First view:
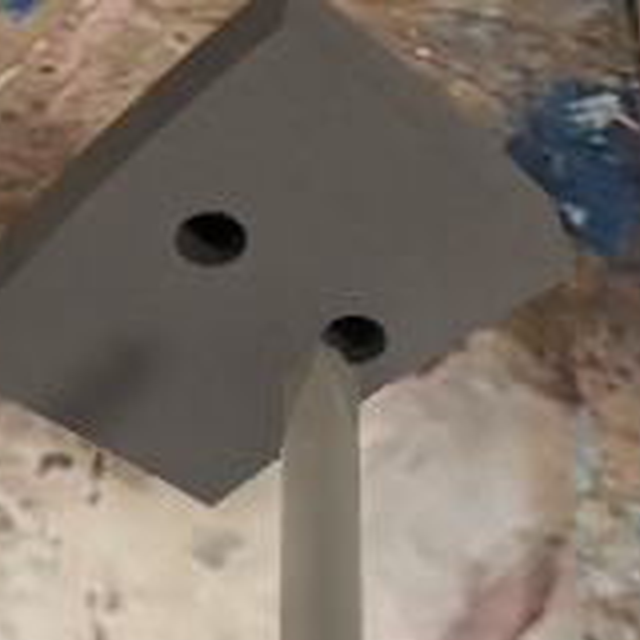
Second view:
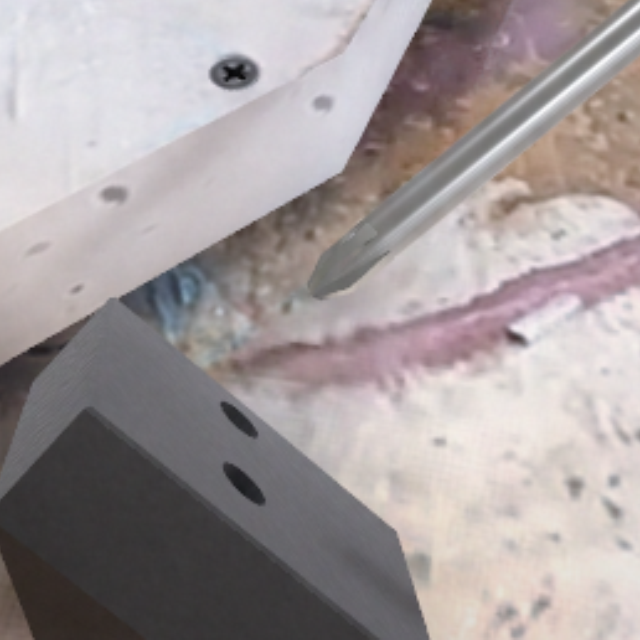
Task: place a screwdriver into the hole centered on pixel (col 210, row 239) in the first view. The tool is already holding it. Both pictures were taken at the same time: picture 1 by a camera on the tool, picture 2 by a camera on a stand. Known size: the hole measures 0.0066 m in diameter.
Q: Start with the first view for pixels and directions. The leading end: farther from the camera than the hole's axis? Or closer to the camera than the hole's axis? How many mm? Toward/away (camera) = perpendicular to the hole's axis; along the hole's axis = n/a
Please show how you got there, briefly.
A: The first view: leading end at [321, 348], hole at [210, 239]
The second view: leading end at [311, 294], hole at [243, 483]
Let g be the gap along the axis, d the offset away from the first view's camera, and s the offset to the right in the first view
s ≈ 9.7 mm
In the first view it looks 8.7 mm out along the axis: 0.52 g + 0.85 d - 0.07 s = 8.7
In the second view it looks 20.5 mm out along the axis: 0.96 g + 0.25 d + 0.15 s = 20.5
Solving: g = 20.2 mm, d = -1.3 mm
Answer: 1.3 mm closer
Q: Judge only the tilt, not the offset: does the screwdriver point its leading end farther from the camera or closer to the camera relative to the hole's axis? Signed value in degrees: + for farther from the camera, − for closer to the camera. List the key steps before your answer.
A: Leading end at [321, 348]
20 mm back along its center line: [320, 549]
If it were straight, that would be at [323, 509]
The difference has a component of 45.8 px farther from the camera
At about 9.14 px/mm, that's 45.8 / 9.14 = 5.0 mm
Its rear end leans asin(5.0 / 20) = 14° that way, so its leading end points closer to the camera
Answer: -14
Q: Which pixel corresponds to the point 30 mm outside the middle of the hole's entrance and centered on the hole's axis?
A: [191, 431]
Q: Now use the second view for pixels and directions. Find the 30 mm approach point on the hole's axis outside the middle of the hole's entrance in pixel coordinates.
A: [424, 290]
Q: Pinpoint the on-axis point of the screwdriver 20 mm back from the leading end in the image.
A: [443, 185]
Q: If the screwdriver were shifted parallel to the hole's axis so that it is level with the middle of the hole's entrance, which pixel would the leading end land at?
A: [194, 420]
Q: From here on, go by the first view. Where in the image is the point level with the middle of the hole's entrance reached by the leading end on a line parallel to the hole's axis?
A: [319, 229]
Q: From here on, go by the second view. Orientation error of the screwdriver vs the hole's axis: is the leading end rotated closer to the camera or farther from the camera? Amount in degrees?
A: 13 degrees closer
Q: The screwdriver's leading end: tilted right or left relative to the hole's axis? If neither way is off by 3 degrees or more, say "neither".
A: left
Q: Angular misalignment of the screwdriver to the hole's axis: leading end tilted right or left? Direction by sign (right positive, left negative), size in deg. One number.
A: -7
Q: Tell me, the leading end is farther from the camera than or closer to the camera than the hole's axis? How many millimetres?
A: 3.8 mm farther
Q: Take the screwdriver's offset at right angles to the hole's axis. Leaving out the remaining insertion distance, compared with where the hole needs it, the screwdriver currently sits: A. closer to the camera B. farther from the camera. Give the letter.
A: B
